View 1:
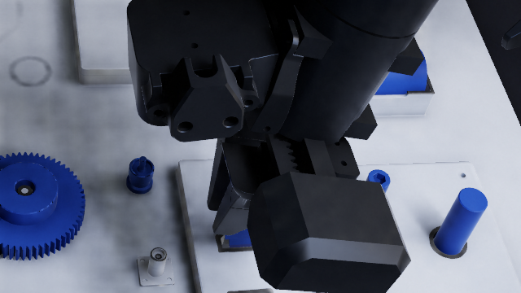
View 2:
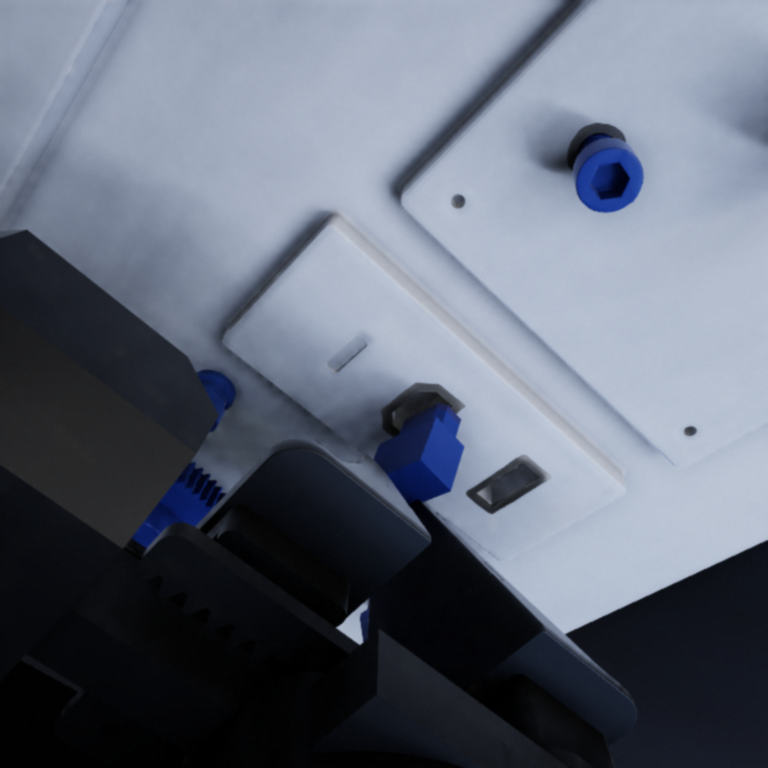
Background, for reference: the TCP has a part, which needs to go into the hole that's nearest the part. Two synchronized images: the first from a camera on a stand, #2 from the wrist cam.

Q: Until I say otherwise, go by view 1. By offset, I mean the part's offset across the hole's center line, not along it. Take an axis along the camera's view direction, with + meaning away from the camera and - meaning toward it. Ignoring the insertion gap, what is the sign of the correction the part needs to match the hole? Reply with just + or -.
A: +
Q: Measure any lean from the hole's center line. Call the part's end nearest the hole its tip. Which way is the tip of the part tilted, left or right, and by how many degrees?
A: Right, 10 degrees
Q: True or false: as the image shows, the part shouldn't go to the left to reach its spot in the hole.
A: False
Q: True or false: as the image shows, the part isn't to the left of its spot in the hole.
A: True
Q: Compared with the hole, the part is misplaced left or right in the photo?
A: Right
